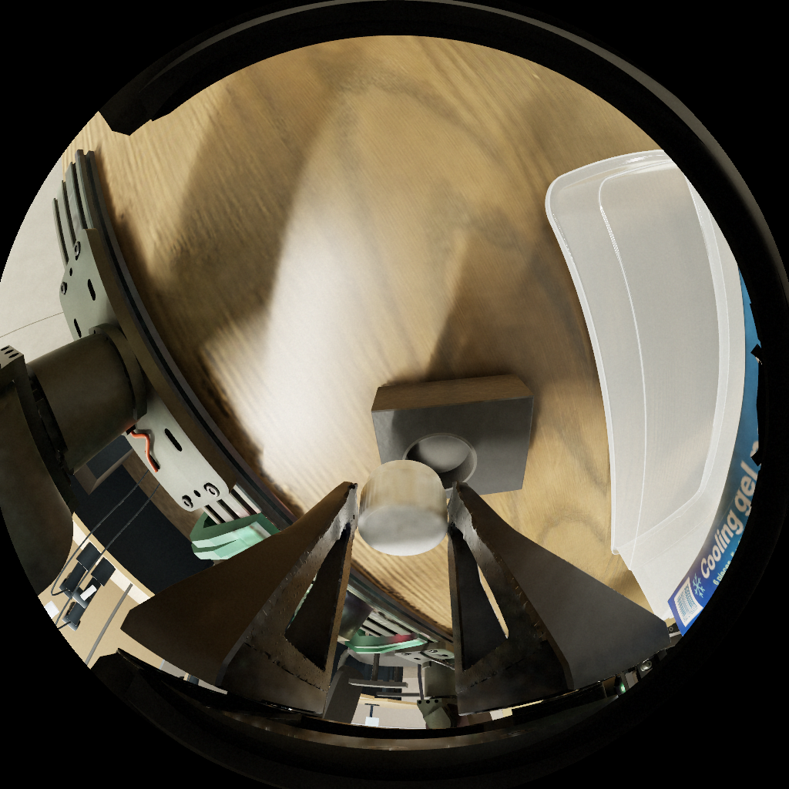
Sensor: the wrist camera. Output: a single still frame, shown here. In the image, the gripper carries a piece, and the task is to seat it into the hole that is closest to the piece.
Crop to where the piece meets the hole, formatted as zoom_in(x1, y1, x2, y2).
zoom_in(310, 360, 560, 610)
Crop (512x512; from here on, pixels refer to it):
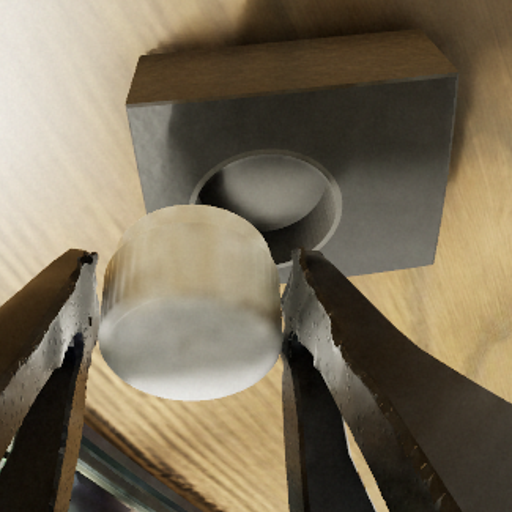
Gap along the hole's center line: 21.6 mm
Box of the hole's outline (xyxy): [194, 154, 336, 265]

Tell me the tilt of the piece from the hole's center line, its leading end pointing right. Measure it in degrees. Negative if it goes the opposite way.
-1
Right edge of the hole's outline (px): (336, 210)
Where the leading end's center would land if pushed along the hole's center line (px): (195, 196)
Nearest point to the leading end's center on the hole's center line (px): (273, 284)

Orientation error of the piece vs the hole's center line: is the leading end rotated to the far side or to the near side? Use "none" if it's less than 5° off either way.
none
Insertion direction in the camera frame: [0.06, -0.41, 0.91]
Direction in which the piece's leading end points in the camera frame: [0.04, -0.39, 0.92]
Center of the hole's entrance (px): (265, 214)
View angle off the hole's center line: 39°
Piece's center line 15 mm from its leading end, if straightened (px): (188, 326)
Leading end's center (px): (192, 265)

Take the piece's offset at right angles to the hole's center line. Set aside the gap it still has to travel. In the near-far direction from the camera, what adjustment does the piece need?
Move it farther from the camera.
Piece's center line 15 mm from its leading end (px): (190, 325)
